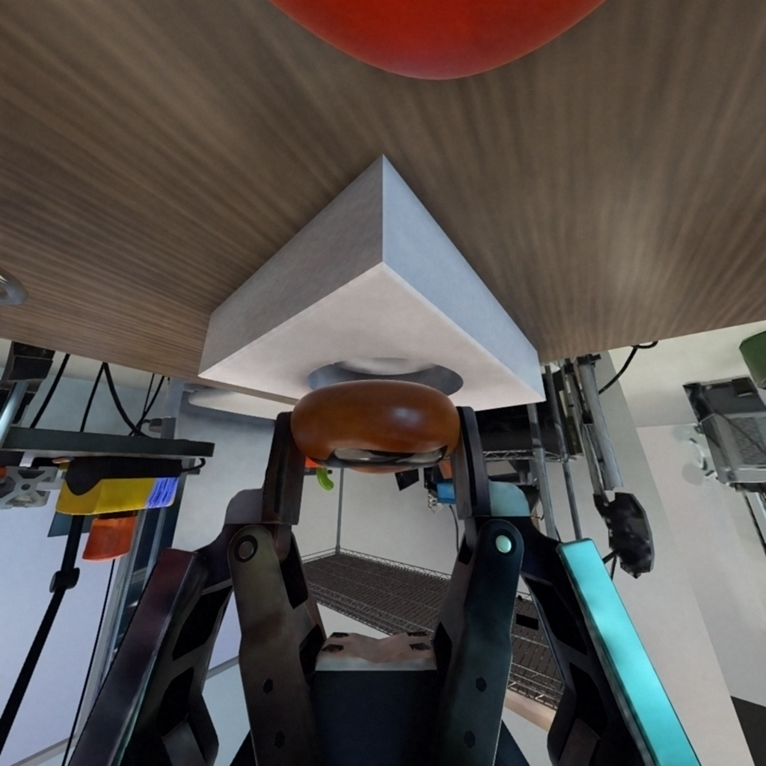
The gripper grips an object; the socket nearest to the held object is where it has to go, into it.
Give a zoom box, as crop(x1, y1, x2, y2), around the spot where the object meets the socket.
crop(170, 240, 520, 590)
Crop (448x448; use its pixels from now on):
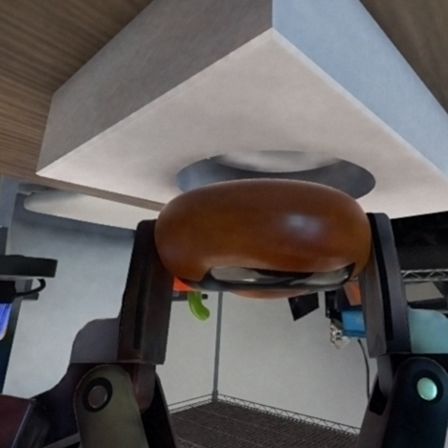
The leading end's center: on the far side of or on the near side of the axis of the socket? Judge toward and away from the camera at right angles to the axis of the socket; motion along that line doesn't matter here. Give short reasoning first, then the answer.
Leading end at [262, 200], socket at [274, 189]
Gap along the axis ≈ 5.6 mm
Pushed straight in, it lands at [262, 183]
Its miss has a component of 5.1 px to the near side
Scale that way ≈ 0.91 px/mm
Offset = 5.1 / 0.91 = 5.6 mm
So: Near side
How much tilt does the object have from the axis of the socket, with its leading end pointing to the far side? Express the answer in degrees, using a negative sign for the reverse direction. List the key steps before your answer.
If it were straight, the object would be seen about 75° from end-on
It's seen about 76° from end-on
Its back end leans 76 - 75 = 1° to the far side, so its leading end points to the near side
So: -1
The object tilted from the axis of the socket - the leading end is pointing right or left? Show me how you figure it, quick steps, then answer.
Leading end at [262, 200]
20 mm back along its center line: [264, 265]
If it were straight, that would be at [262, 265]
The difference has a component of 2.0 px right
At about 3.36 px/mm, that's 2.0 / 3.36 = 0.6 mm
Its back end leans asin(0.6 / 20) = 2° that way, so its leading end points left
So: Left
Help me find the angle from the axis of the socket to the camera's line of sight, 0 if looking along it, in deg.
73 degrees
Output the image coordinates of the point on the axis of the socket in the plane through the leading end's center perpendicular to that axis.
[274, 205]
